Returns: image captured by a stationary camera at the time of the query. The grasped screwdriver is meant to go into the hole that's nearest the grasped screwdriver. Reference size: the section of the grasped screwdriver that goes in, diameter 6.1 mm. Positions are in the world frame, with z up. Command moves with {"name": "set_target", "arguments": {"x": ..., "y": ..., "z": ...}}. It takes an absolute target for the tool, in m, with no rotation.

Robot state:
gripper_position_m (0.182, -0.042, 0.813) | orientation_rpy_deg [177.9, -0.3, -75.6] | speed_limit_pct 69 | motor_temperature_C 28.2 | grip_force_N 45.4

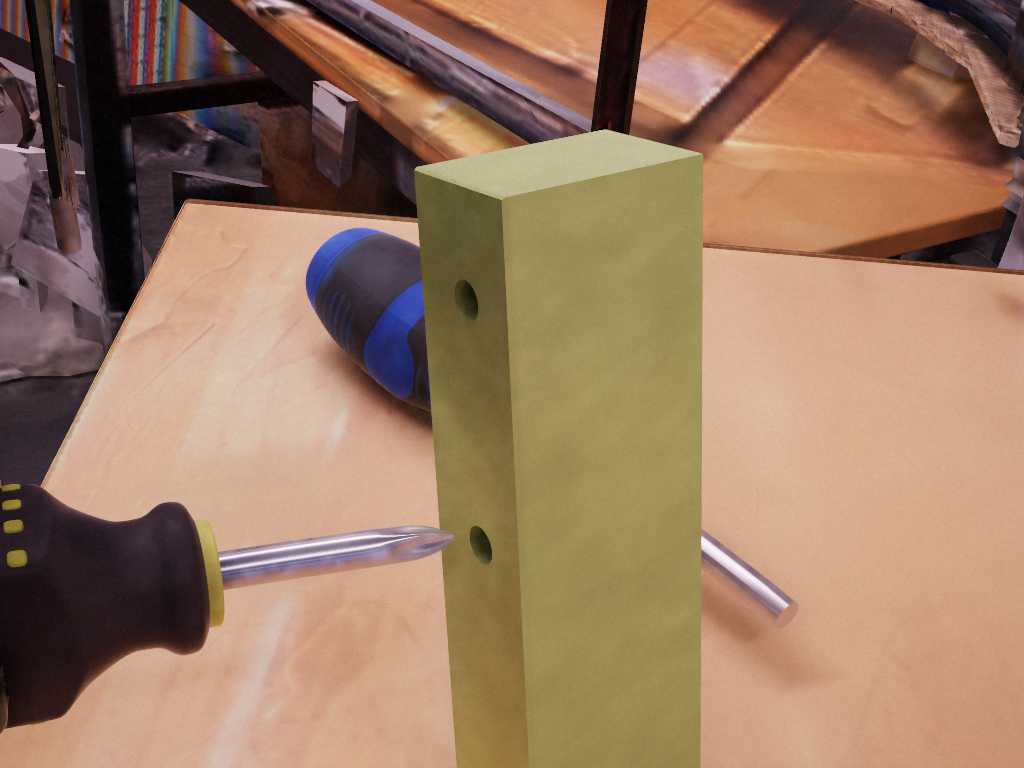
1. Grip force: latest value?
45.4 N
